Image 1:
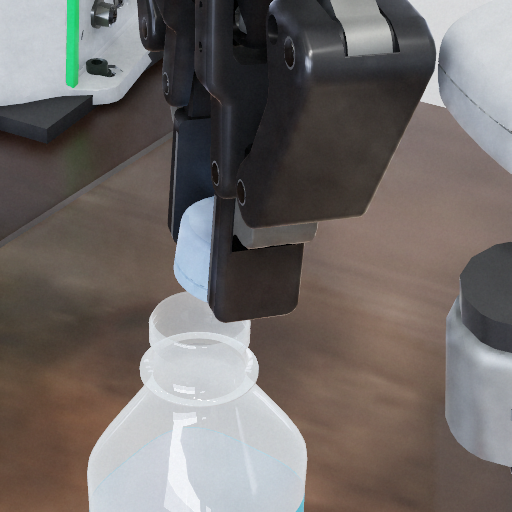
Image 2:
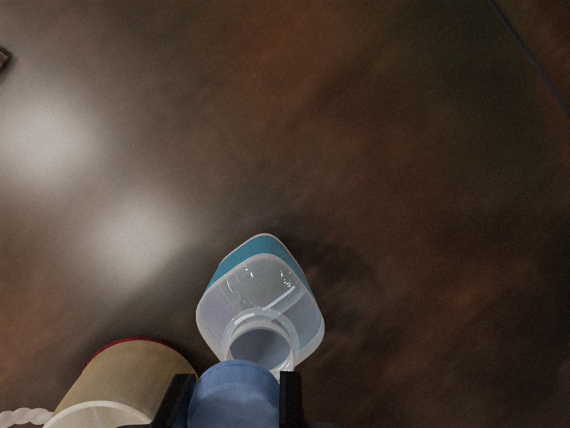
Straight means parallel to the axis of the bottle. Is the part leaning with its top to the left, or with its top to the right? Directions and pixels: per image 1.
Top to the right
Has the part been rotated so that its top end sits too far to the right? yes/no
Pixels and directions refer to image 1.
yes
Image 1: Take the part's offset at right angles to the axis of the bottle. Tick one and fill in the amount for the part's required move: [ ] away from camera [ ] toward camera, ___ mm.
Away from camera, 5.0 mm
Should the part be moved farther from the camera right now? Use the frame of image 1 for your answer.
Yes
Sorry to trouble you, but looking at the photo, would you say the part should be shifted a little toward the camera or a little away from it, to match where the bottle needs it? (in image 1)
away
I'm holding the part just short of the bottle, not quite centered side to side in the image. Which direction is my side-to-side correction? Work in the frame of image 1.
Leftward.
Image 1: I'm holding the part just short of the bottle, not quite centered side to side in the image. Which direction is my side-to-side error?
Rightward.
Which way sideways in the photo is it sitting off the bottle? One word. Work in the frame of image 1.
right
